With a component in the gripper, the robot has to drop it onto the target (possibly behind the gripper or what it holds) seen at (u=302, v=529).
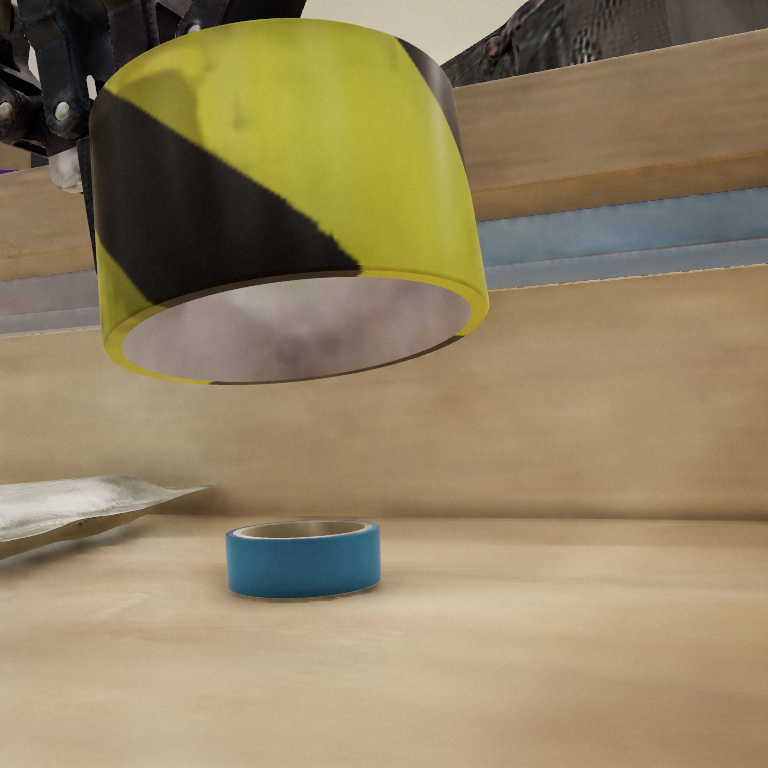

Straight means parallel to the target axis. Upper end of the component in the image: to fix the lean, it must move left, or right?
right
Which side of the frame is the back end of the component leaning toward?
Left
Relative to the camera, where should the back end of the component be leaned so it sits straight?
Toward the camera
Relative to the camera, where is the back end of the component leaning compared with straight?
Away from the camera
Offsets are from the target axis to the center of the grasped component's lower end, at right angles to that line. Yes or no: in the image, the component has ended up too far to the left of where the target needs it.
No
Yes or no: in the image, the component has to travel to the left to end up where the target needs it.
Yes
